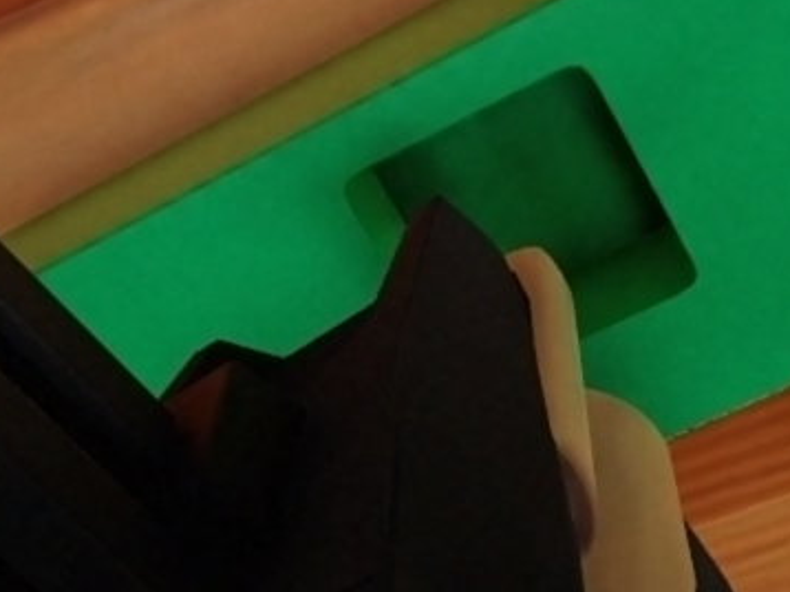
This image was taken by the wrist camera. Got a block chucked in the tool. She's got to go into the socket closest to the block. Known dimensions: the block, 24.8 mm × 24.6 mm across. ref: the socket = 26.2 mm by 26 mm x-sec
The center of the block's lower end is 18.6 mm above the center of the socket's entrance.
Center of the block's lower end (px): [480, 407]
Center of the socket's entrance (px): [522, 234]
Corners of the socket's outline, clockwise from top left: [335, 183], [584, 54], [703, 283], [466, 393]
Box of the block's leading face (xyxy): [278, 233, 675, 557]
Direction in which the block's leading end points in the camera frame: [0.04, -0.45, 0.89]
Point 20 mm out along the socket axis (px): [534, 335]
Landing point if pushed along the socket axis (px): [476, 305]
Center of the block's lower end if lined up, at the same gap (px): [533, 327]
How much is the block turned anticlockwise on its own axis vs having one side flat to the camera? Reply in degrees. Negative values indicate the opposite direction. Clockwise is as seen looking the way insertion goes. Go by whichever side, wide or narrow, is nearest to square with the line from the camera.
29
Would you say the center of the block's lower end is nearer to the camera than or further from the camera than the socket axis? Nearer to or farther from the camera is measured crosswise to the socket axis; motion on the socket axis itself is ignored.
Further
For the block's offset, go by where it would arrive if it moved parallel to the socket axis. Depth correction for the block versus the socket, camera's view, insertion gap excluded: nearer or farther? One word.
nearer
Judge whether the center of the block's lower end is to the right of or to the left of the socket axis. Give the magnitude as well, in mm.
Left, 4.9 mm
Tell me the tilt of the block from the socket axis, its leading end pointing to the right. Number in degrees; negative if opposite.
2
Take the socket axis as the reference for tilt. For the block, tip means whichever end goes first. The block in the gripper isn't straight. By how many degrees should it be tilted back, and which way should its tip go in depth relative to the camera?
4°, tip away from the camera
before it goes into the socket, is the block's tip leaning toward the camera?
yes
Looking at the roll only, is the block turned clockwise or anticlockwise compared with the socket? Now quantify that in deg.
Anticlockwise, 1 degree
